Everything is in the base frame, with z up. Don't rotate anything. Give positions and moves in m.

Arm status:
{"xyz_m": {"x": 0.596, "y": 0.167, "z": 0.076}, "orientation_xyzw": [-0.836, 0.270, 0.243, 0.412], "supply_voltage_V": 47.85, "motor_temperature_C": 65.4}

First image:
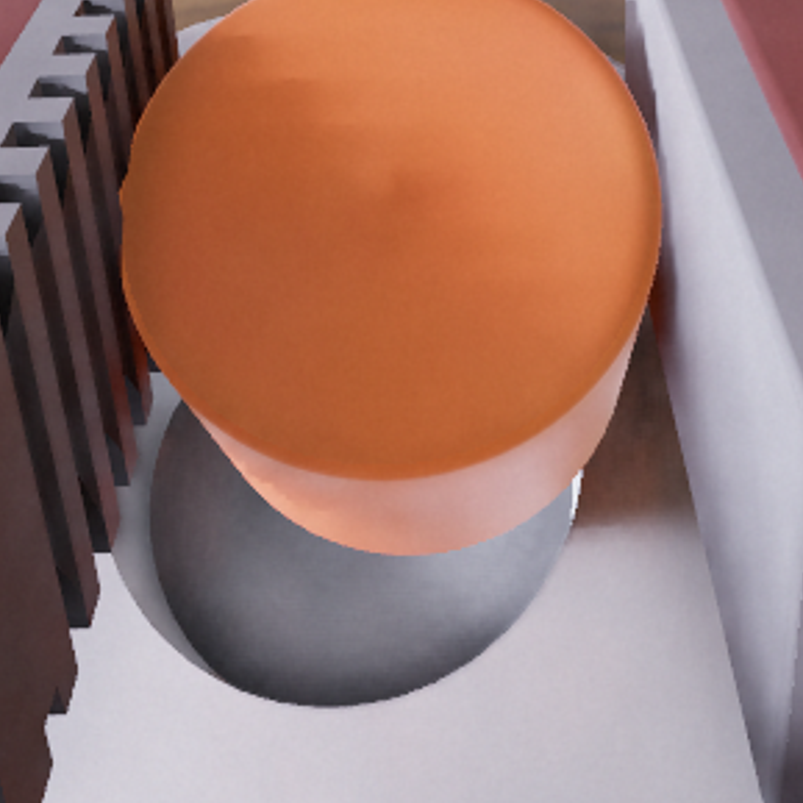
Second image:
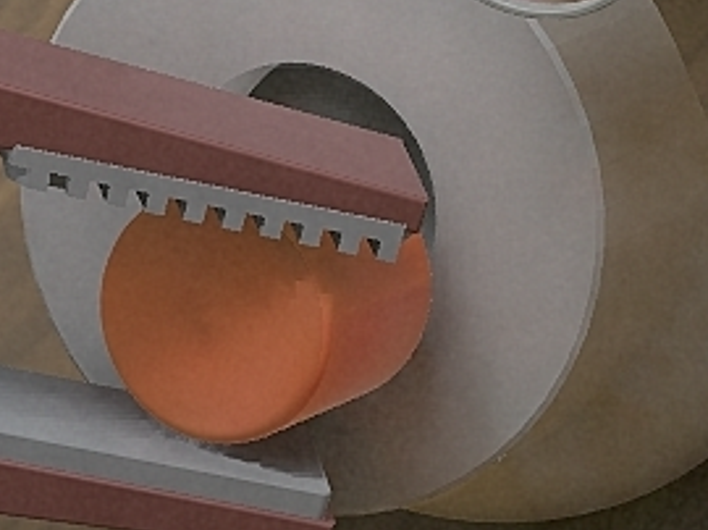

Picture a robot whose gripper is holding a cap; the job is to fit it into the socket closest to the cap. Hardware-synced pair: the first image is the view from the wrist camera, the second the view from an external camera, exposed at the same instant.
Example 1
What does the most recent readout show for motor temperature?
65.4 C
